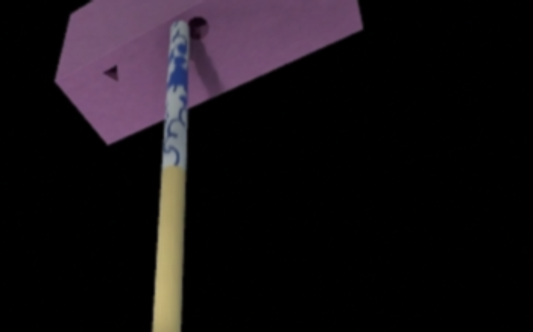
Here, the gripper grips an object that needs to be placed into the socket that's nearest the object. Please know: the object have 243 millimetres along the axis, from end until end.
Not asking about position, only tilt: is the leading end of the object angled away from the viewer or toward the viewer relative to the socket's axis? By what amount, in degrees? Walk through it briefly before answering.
Leading end at [180, 29]
50 mm back along its center line: [176, 117]
If it were straight, that would be at [179, 115]
The difference has a component of 2.4 px away from the viewer
At about 2.66 px/mm, that's 2.4 / 2.66 = 0.9 mm
Its tail end leans asin(0.9 / 50) = 1° that way, so its leading end points toward the viewer
Answer: toward, 1°
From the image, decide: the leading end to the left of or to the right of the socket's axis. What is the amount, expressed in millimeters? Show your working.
Leading end at [180, 29], socket at [197, 28]
Gap along the axis ≈ 6.8 mm
Pushed straight in, it lands at [180, 19]
Its miss has a component of 17.3 px to the left
Scale that way ≈ 2.59 px/mm
Offset = 17.3 / 2.59 = 6.7 mm
Answer: left, 6.7 mm
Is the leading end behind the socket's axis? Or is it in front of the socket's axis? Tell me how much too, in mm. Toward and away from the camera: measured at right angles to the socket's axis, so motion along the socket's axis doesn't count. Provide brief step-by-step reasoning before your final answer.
Leading end at [180, 29], socket at [197, 28]
Gap along the axis ≈ 6.8 mm
Pushed straight in, it lands at [180, 19]
Its miss has a component of 9.3 px toward the viewer
Scale that way ≈ 2.65 px/mm
Offset = 9.3 / 2.65 = 3.5 mm
Answer: in front, 3.5 mm
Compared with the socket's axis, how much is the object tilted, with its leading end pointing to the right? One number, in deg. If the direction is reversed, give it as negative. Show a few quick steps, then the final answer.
Leading end at [180, 29]
50 mm back along its center line: [176, 117]
If it were straight, that would be at [179, 115]
The difference has a component of 2.9 px to the left
At about 3.12 px/mm, that's 2.9 / 3.12 = 0.9 mm
Its tail end leans asin(0.9 / 50) = 1° that way, so its leading end points to the right
Answer: 1
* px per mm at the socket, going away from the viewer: 2.6
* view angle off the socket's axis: 29°
